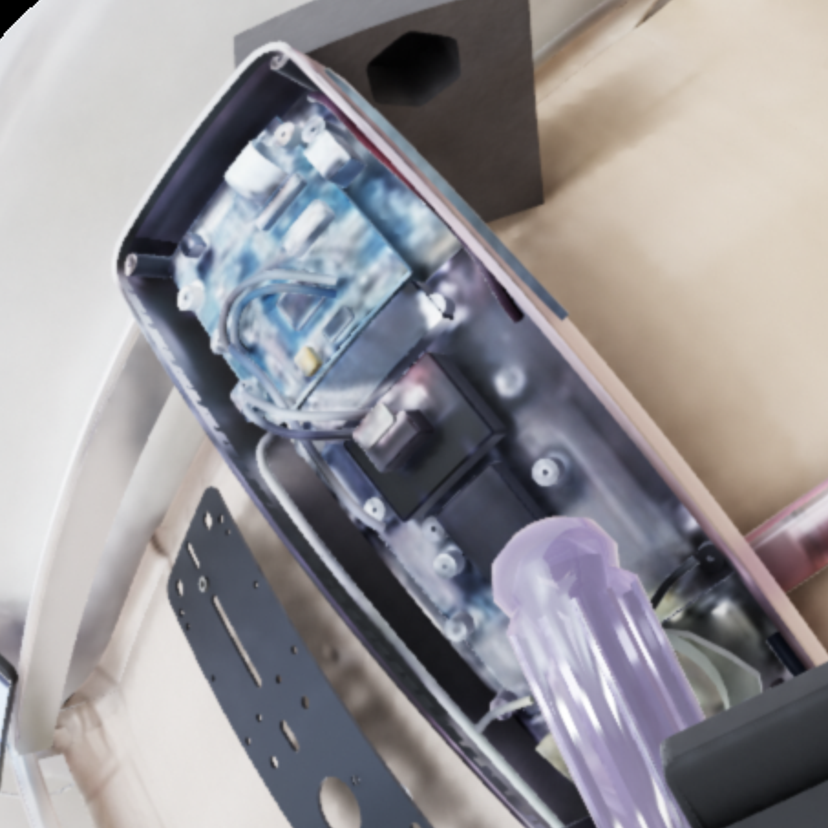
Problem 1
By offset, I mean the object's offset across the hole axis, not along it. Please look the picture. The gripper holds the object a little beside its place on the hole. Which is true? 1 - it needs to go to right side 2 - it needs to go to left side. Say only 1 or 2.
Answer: 1
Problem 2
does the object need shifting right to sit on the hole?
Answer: yes
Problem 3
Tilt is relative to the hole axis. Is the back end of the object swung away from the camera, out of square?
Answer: No
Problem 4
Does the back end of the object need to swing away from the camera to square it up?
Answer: Yes
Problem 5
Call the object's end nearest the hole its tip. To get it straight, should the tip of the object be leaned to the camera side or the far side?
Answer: Lean it 2° to the camera side.
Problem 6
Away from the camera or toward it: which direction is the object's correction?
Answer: Away from the camera.
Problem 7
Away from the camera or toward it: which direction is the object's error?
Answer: Toward the camera.
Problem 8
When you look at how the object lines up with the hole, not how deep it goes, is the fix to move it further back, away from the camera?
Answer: Yes
